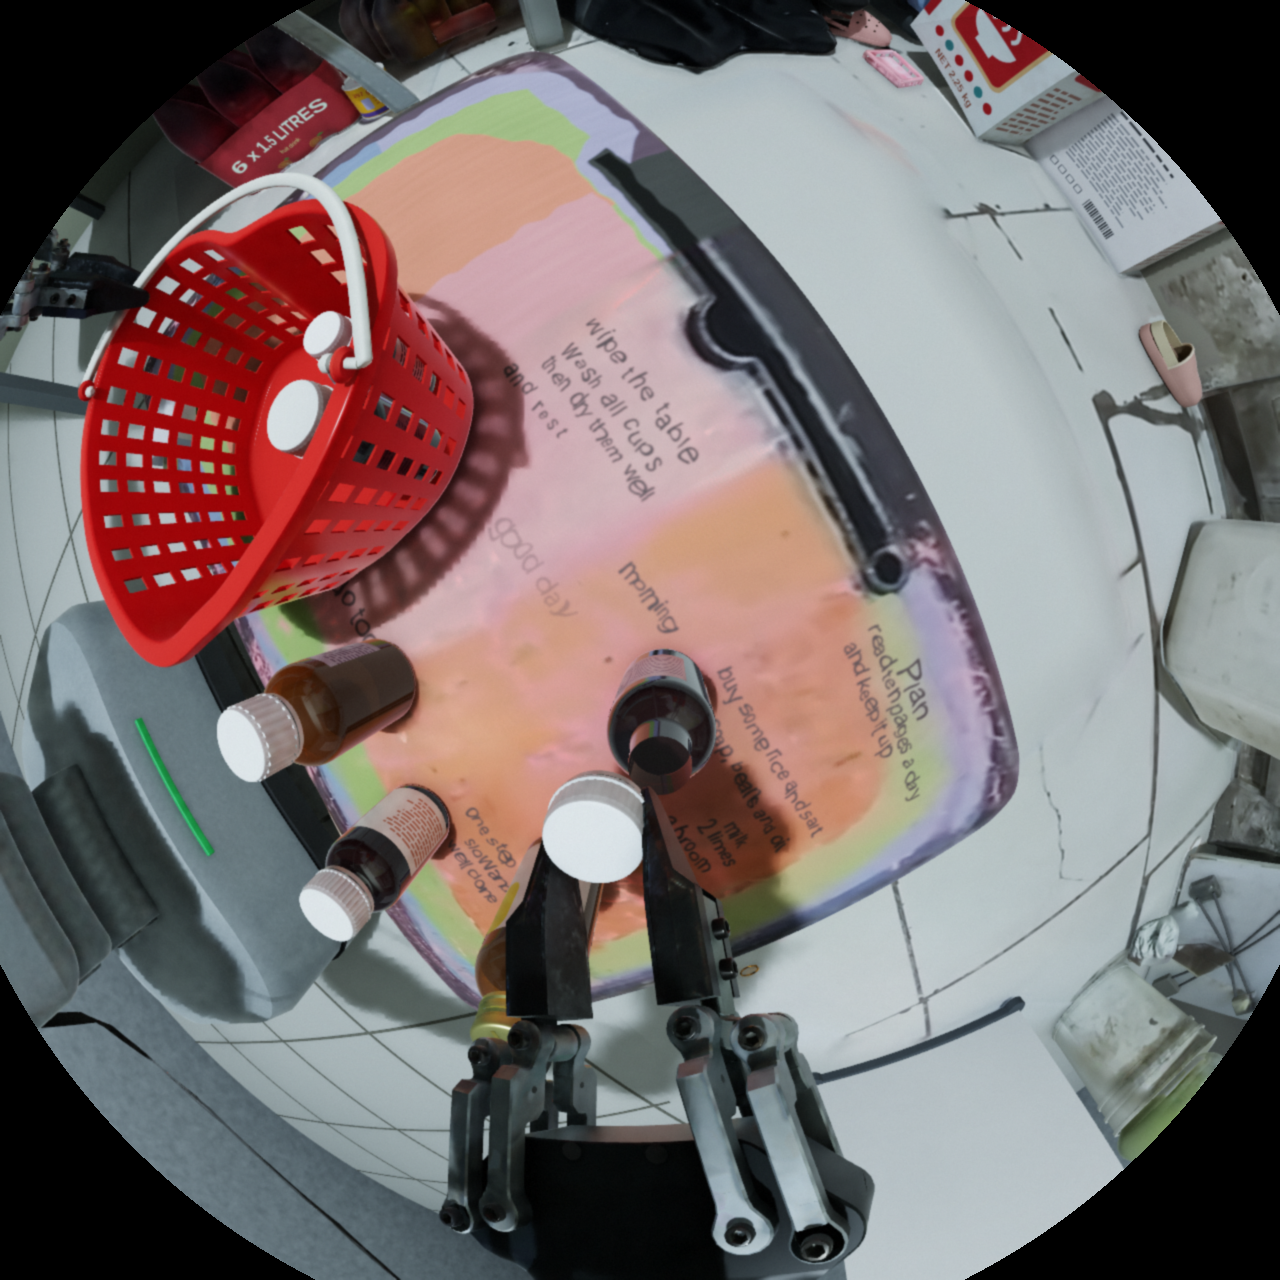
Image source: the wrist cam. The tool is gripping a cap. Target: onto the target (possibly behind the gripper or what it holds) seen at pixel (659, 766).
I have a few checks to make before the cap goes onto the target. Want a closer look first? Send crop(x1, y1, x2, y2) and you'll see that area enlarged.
crop(510, 620, 800, 910)
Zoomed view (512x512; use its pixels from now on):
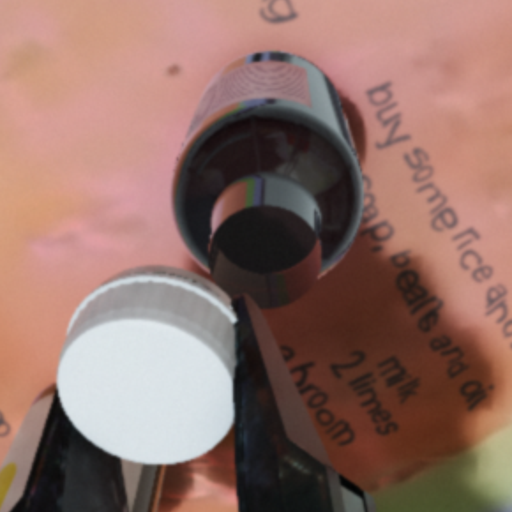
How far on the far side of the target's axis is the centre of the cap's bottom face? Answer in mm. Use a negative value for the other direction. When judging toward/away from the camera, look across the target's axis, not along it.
7.5
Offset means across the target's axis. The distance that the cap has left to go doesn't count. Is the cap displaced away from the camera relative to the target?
Yes
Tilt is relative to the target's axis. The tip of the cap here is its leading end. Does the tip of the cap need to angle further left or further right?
Further left
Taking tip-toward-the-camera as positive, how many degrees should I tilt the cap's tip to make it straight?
-3.2 degrees
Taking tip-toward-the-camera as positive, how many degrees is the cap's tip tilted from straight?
3.2 degrees
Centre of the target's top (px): [264, 258]
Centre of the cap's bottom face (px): [163, 338]
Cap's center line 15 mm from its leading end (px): [146, 391]
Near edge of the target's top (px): [273, 205]
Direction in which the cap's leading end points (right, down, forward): [0.10, -0.21, 0.97]
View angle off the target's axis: 23.9°
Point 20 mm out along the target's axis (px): [262, 308]
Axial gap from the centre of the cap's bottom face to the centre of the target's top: 21.2 mm
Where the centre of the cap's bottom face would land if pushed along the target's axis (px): [178, 282]
